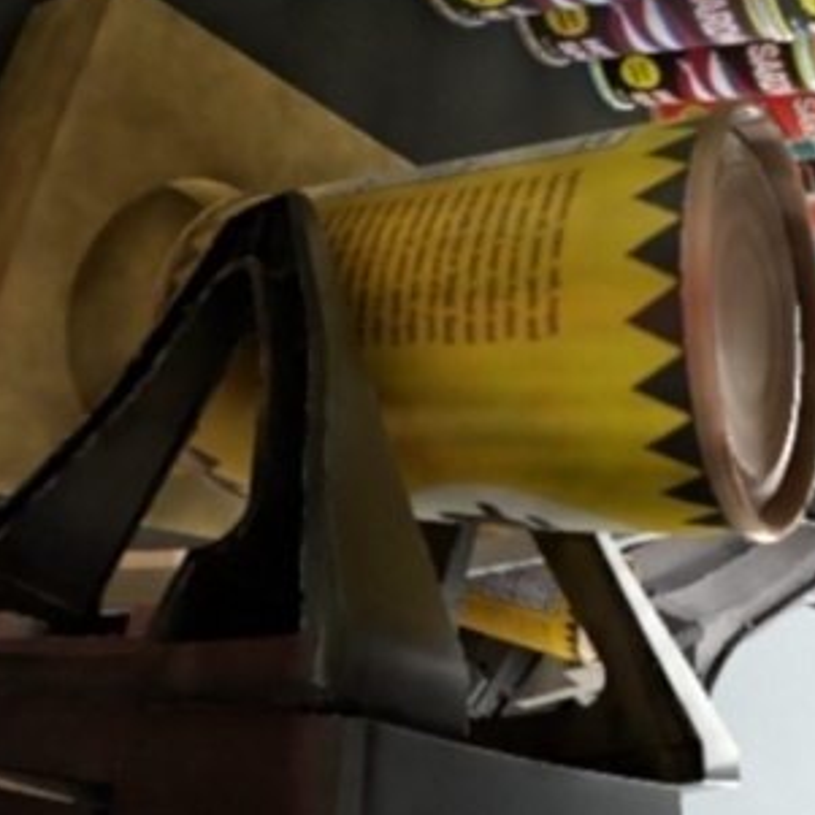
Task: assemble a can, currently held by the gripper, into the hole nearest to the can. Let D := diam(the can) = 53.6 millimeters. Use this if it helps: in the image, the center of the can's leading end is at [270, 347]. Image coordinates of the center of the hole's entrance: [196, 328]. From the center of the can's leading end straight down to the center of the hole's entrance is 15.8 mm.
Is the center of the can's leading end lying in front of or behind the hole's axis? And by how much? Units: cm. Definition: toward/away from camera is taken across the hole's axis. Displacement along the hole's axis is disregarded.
behind, 0.46 cm

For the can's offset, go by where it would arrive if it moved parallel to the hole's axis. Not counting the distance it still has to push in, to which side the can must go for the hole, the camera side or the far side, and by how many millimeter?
To the camera side, 4.6 mm.

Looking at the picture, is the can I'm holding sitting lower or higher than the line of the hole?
lower

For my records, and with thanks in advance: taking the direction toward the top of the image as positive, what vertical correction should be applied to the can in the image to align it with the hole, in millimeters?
+0.8 mm

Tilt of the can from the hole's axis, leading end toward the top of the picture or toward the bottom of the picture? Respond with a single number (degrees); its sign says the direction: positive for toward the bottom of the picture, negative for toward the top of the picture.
8

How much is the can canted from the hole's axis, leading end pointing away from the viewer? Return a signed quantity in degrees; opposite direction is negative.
-1

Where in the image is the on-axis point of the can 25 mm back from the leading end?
[381, 345]

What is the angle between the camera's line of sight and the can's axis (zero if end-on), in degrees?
43°

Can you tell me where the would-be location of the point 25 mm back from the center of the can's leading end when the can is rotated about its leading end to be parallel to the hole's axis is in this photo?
[376, 366]

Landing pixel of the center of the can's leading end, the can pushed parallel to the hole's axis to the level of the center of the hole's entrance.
[215, 336]
